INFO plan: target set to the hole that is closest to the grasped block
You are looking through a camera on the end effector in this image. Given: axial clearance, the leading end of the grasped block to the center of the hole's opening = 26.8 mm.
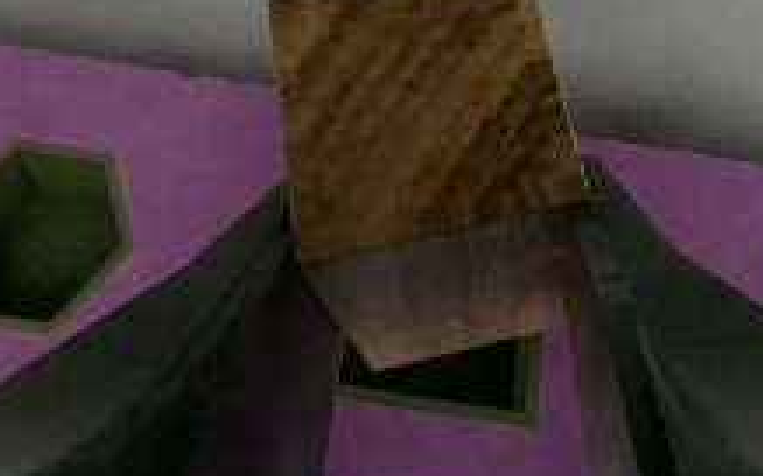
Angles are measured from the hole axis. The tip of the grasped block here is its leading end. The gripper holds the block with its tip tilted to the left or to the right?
The tip is tilted to the right.

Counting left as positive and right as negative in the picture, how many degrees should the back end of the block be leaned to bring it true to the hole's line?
-7.3°

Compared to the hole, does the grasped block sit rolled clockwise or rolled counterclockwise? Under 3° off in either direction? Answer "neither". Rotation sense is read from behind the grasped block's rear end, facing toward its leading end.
Counterclockwise

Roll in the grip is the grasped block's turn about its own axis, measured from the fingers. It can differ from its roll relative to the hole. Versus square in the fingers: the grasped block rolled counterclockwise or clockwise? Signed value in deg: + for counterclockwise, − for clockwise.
10.3

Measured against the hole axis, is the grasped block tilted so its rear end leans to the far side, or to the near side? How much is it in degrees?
5.1° to the near side

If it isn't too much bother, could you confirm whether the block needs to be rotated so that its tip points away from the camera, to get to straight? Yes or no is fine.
No
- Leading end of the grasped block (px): (454, 242)
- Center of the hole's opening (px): (442, 296)
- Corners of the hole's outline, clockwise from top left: (367, 191), (541, 219), (524, 412), (332, 382)
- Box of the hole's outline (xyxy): [332, 191, 541, 412]
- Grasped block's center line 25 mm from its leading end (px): (441, 190)
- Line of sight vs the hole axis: 15.7°
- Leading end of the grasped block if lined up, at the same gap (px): (455, 244)
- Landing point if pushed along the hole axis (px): (440, 294)
